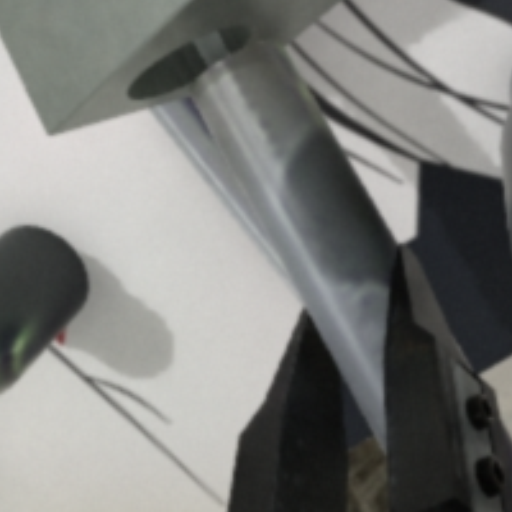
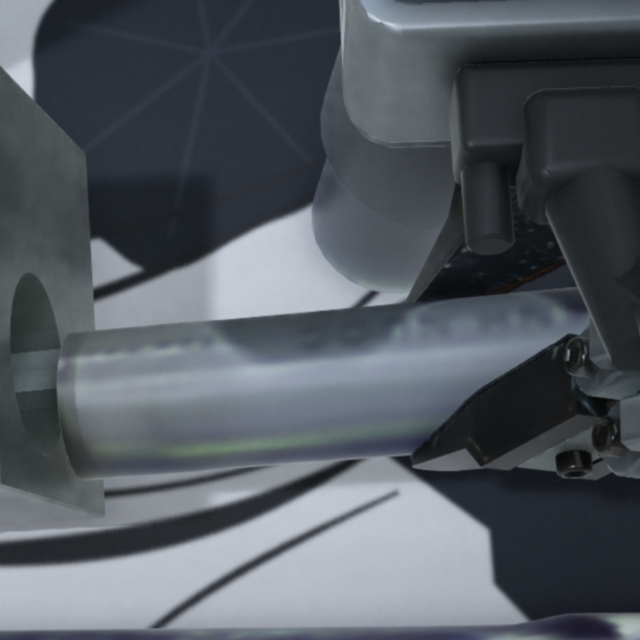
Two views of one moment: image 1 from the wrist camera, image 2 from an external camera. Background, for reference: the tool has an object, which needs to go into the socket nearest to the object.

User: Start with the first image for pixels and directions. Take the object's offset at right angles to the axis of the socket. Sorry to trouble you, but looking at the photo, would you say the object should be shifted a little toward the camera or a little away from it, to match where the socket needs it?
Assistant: toward
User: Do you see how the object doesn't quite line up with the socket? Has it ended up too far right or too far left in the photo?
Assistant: It's ended up too far right.
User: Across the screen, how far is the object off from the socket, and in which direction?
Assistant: 8.6 mm to the right
